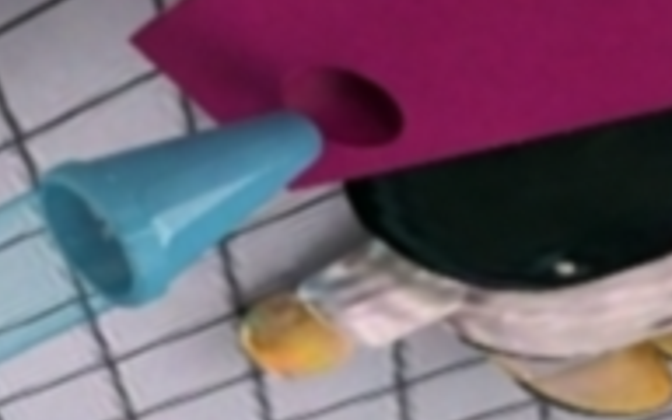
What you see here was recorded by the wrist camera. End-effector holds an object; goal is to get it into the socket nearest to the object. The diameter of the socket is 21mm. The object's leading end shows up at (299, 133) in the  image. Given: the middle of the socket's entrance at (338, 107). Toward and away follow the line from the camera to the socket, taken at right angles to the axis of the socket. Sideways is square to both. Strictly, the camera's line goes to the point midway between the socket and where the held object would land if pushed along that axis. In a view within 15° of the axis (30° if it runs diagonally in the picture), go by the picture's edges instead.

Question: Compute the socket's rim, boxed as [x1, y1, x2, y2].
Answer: [281, 65, 404, 148]
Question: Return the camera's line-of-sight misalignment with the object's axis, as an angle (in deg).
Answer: 56°
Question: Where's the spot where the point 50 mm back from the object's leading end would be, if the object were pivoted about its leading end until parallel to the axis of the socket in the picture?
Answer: (109, 295)
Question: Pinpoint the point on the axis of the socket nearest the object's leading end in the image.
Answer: (314, 128)
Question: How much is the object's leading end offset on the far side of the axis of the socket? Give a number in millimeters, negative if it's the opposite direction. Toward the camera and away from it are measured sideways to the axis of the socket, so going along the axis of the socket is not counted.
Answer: 3.7
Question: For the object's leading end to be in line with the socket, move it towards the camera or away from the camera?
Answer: Towards
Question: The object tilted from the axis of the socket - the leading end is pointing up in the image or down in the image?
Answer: Down
